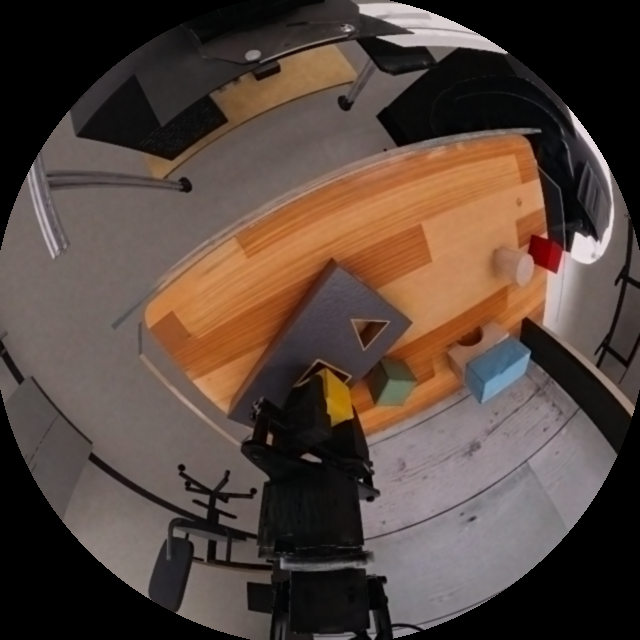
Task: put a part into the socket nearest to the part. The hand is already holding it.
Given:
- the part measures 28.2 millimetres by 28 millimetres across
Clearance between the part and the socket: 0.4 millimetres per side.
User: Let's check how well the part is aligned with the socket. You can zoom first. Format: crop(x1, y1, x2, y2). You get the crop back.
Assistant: crop(280, 330, 380, 430)
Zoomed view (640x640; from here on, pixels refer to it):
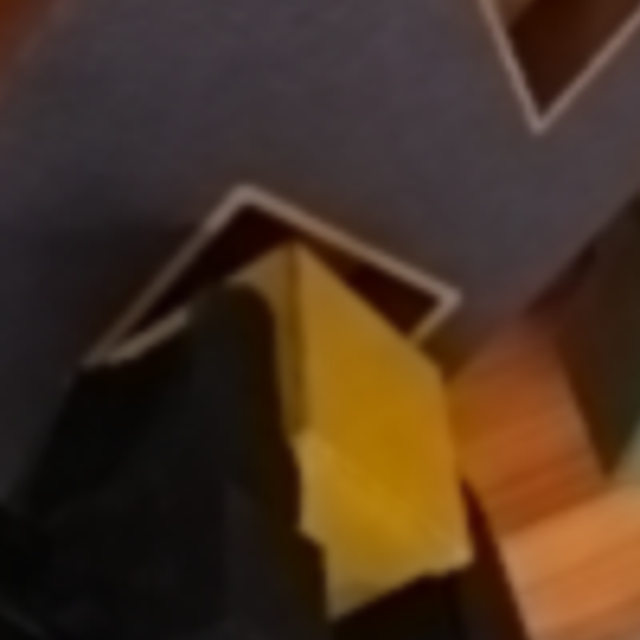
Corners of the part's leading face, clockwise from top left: x=103, y=353, x=290, y=231, x=442, y=366, x=260, y=473
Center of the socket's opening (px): x=271, y=334

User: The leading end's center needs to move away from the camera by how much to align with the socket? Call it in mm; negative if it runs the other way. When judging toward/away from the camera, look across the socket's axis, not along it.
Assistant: -3.1

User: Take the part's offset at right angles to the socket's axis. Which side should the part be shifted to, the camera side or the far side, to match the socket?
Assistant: The camera side, 3.1 mm.
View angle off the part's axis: 44 deg
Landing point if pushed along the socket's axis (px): x=272, y=353

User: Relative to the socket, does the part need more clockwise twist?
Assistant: No.
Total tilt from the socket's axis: 5 deg
